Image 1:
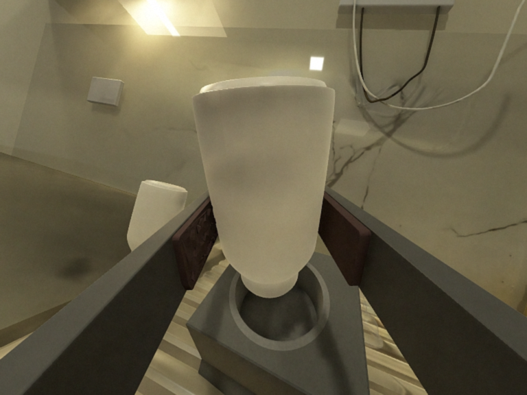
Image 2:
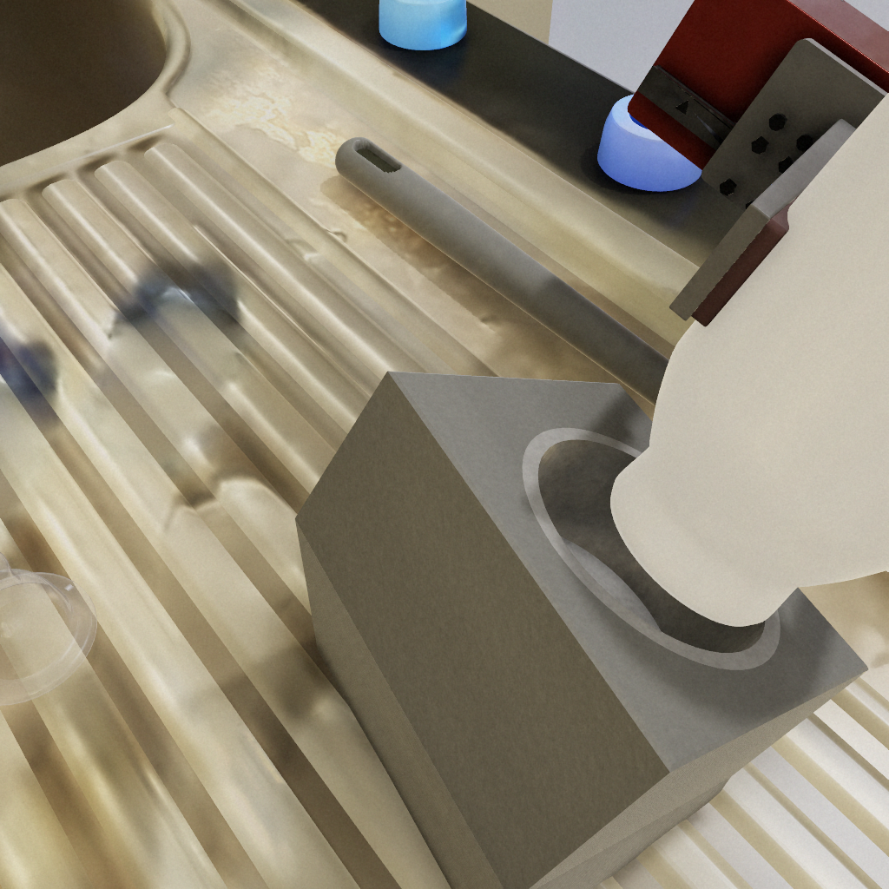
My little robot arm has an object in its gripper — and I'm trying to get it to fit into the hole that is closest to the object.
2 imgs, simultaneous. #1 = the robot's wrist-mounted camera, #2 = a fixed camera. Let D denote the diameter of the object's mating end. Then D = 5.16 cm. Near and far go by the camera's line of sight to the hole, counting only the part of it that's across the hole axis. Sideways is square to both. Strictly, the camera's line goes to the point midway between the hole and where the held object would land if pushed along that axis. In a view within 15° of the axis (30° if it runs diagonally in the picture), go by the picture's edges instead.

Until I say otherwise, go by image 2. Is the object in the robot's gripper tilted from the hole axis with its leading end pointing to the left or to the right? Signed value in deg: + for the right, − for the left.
-1
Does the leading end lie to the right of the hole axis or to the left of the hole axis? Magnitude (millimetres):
right, 6 mm
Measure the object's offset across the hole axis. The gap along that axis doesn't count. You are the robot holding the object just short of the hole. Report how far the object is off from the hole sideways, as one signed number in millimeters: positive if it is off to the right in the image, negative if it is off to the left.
+6 mm
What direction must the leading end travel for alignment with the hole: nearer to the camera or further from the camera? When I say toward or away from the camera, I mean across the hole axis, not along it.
further
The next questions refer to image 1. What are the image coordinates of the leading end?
(269, 271)
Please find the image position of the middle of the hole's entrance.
(278, 287)
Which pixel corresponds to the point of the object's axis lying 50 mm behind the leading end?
(266, 205)
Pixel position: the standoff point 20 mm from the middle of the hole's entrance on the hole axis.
(278, 266)
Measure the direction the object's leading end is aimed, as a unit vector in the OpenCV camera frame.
[0.04, 0.89, 0.45]
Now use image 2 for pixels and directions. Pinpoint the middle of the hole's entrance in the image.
(653, 537)
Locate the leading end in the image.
(687, 548)
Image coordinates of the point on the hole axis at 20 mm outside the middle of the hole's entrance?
(719, 467)
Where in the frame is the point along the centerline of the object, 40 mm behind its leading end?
(844, 395)
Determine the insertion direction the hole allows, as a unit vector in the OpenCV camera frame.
[-0.50, 0.70, 0.51]
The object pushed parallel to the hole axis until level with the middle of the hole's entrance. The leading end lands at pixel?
(665, 570)
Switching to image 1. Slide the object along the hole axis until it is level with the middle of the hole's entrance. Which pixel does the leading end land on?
(269, 277)
